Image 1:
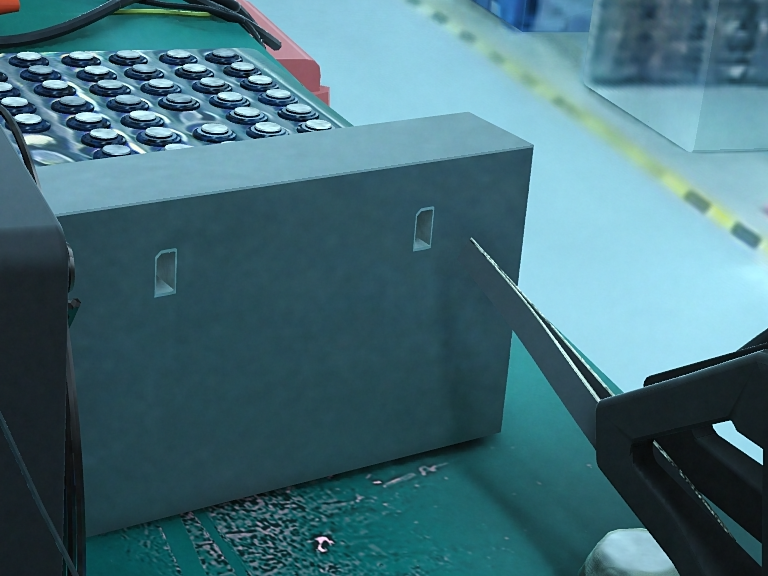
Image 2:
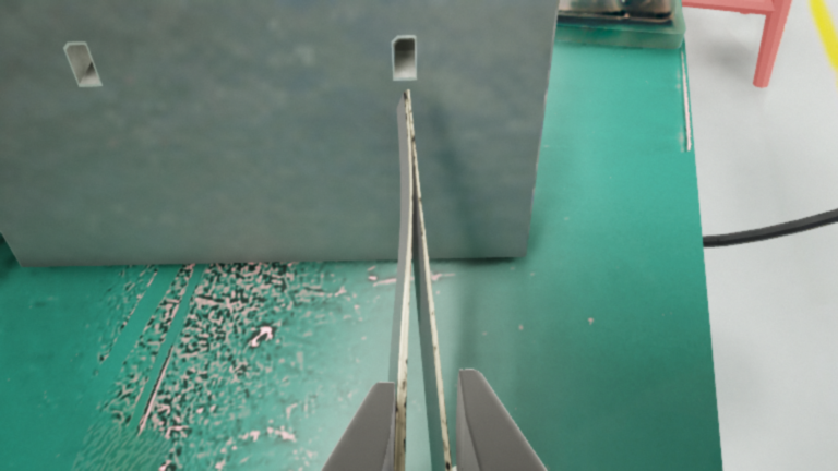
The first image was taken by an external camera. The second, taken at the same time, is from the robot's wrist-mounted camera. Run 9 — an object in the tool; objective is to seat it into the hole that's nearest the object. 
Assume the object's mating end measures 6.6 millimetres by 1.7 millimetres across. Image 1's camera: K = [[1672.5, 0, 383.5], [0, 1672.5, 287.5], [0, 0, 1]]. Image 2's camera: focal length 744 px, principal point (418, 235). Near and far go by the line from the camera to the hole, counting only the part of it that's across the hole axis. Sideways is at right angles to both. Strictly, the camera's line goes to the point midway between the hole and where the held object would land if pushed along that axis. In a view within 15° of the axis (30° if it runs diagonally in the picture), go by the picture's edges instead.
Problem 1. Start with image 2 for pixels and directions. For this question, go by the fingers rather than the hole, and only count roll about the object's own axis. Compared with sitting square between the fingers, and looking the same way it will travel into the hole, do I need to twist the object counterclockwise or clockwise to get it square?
counterclockwise
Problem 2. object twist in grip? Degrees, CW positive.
+14°
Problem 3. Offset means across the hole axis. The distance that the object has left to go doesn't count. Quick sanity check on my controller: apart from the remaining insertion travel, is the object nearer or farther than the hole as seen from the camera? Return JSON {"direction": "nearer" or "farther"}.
{"direction": "nearer"}
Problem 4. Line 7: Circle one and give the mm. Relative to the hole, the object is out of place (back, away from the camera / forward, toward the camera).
Forward, toward the camera, 2 mm
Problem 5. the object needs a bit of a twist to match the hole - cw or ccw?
ccw
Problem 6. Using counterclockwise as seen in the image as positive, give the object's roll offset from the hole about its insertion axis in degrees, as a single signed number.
-15
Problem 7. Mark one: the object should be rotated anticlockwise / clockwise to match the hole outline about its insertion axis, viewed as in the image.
anticlockwise
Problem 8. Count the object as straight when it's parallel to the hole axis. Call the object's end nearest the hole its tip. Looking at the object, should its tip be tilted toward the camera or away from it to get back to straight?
away
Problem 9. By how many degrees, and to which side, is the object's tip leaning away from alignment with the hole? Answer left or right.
2 degrees, left
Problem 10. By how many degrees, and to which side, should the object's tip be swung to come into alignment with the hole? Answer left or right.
2 degrees, right
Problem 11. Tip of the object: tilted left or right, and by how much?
Left by 2°
